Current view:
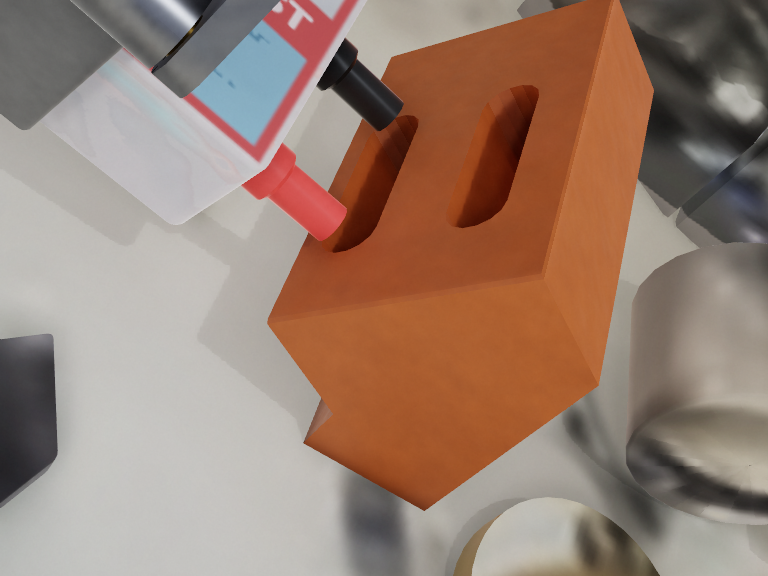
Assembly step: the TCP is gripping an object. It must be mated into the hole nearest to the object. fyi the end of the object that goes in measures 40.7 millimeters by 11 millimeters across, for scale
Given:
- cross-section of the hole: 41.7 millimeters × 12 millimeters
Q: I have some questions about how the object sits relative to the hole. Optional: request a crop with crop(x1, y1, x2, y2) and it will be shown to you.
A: crop(100, 0, 510, 410)
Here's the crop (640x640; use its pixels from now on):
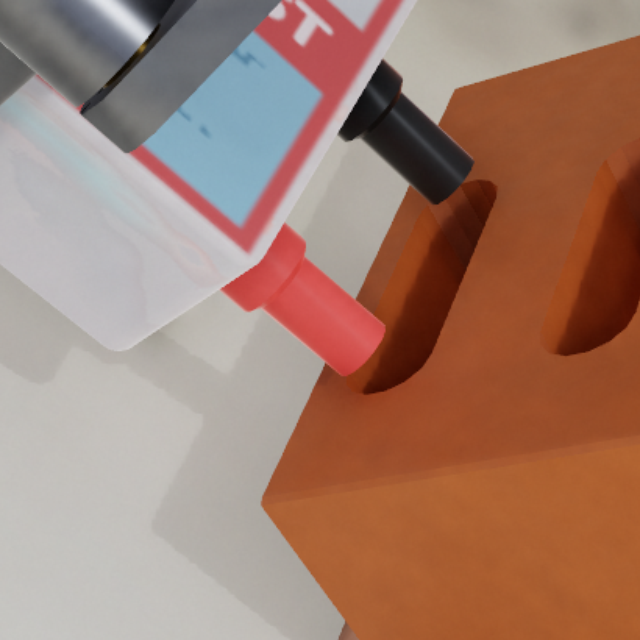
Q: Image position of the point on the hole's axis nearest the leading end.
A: [412, 260]
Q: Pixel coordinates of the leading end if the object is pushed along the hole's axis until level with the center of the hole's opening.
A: [421, 283]
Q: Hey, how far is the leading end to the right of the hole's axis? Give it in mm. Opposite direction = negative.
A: -0.5
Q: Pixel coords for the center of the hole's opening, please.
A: [424, 280]
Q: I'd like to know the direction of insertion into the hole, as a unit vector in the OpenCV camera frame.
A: [0.44, 0.70, 0.56]
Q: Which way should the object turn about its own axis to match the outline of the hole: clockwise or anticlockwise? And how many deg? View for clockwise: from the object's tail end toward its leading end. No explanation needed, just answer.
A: anticlockwise, 9°
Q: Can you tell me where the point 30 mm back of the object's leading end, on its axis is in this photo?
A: [225, 100]
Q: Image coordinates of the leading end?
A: [409, 262]
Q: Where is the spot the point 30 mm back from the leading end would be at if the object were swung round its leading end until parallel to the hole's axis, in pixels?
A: [290, 63]
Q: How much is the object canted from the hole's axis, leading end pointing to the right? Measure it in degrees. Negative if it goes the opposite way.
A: 17
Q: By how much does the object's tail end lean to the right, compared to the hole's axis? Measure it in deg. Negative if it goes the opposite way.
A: -17
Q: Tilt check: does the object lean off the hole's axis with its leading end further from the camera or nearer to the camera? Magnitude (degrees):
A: nearer, 11°
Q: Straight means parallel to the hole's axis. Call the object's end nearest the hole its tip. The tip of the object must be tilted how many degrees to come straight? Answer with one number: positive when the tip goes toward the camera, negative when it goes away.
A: -11°
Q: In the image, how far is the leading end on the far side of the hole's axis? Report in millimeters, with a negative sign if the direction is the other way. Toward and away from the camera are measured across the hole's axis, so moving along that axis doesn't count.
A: -0.1
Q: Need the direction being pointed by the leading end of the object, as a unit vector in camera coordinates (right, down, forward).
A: [0.72, 0.60, 0.36]
